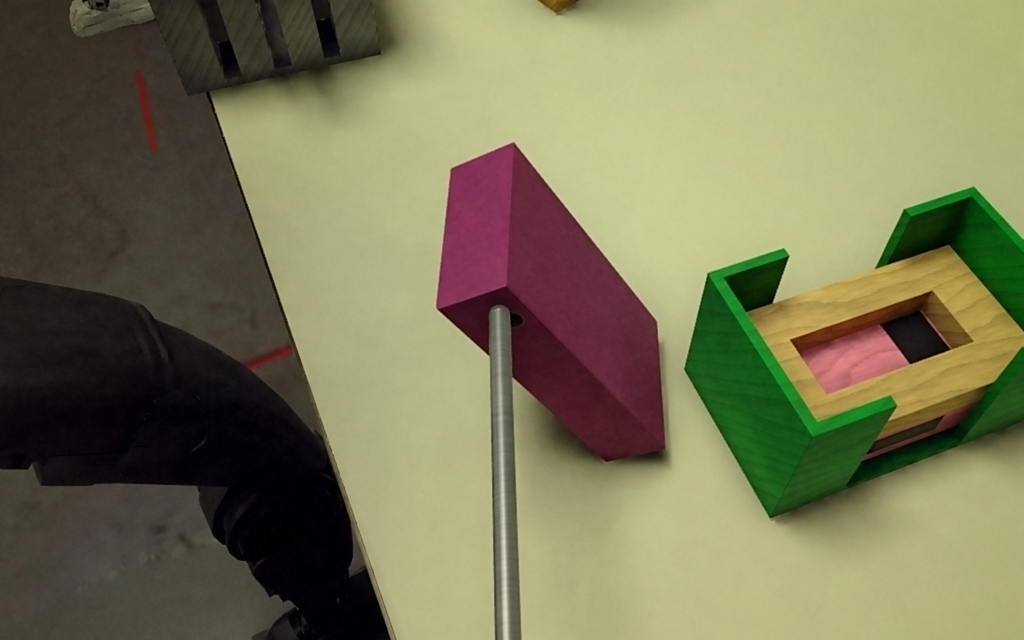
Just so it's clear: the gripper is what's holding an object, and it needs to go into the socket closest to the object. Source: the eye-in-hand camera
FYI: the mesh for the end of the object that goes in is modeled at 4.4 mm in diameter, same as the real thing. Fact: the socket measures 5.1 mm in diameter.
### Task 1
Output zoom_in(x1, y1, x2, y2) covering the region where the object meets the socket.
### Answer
zoom_in(390, 220, 610, 440)
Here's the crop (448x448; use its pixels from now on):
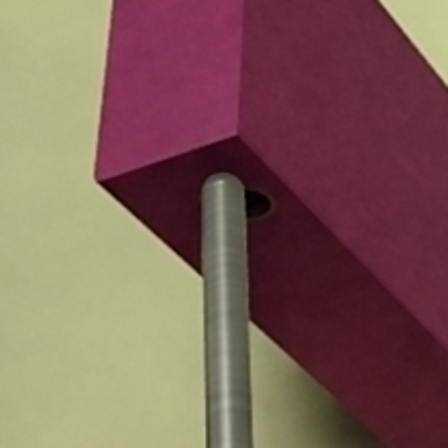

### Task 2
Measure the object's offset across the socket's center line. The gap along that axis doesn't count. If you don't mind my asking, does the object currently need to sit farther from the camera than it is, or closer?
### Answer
farther

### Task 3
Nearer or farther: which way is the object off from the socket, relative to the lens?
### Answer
Nearer
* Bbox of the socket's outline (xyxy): [222, 190, 270, 217]
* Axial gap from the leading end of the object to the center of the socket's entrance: 0.15 cm

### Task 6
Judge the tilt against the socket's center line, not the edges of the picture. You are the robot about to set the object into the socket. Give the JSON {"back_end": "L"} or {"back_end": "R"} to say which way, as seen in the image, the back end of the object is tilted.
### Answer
{"back_end": "R"}

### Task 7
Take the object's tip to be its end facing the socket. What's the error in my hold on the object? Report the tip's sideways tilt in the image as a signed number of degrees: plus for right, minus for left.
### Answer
-3.8°
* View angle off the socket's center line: 54.9°
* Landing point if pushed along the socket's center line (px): [223, 165]
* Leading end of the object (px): [222, 177]
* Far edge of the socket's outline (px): [246, 218]
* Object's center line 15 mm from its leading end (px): [225, 298]
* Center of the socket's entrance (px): [246, 204]
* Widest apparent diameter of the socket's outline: 48 px
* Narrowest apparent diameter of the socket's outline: 28 px

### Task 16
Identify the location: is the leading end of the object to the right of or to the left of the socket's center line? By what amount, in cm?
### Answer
Left, 0.27 cm

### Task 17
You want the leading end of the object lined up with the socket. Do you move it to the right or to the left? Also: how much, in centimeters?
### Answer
Right, 0.27 cm
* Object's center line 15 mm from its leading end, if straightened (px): [215, 301]

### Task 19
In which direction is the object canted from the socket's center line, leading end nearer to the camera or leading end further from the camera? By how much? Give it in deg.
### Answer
Further, 2.3°
